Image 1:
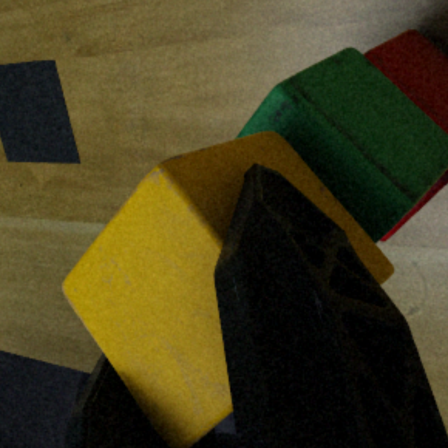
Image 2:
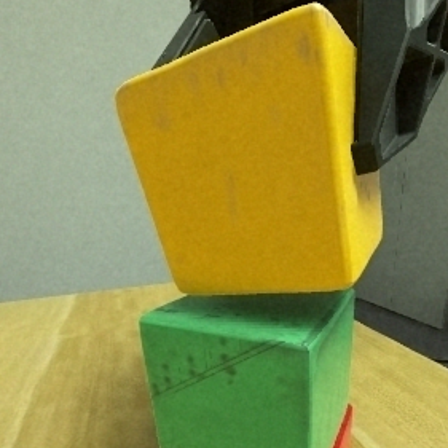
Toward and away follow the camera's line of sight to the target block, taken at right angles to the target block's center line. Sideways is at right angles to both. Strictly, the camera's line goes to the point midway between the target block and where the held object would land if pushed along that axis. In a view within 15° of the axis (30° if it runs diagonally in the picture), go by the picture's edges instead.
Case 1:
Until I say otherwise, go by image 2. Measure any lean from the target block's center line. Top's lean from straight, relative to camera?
2° toward the camera.
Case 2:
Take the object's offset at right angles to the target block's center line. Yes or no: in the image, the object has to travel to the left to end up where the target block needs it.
Yes
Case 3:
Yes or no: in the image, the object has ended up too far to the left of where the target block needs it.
No
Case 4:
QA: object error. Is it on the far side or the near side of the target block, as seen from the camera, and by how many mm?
Far side, 3.2 mm
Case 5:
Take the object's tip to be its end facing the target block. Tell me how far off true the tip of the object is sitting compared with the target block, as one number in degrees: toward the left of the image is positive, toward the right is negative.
-10°
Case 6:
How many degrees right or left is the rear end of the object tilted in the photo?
10° left.
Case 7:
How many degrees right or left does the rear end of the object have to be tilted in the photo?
10° right.
